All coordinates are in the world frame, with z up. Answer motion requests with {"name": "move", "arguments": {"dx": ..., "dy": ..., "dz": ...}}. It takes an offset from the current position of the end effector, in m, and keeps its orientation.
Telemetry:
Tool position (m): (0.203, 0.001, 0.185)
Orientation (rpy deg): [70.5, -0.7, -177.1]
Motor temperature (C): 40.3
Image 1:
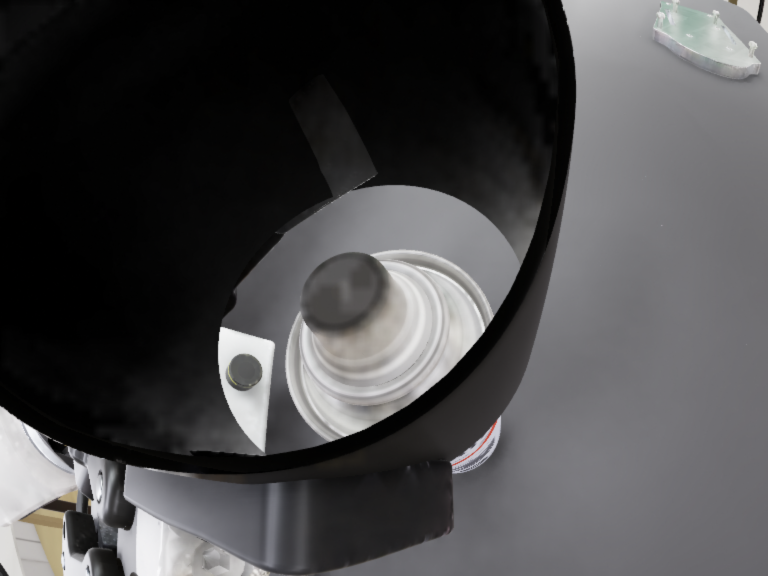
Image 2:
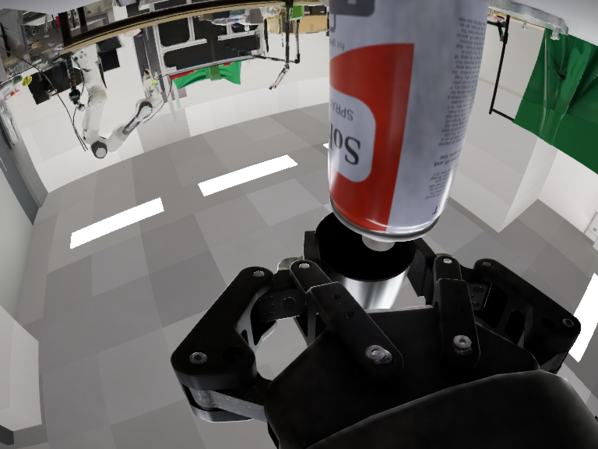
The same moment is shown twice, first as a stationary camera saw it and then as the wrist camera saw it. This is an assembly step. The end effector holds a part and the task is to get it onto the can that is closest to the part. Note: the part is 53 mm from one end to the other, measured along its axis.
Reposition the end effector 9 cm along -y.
{"name": "move", "arguments": {"dx": 0.000, "dy": -0.090, "dz": 0.000}}
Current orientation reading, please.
[70.5, -0.7, -177.1]
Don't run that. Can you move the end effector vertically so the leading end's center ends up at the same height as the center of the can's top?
{"name": "move", "arguments": {"dx": 0.000, "dy": 0.000, "dz": -0.003}}
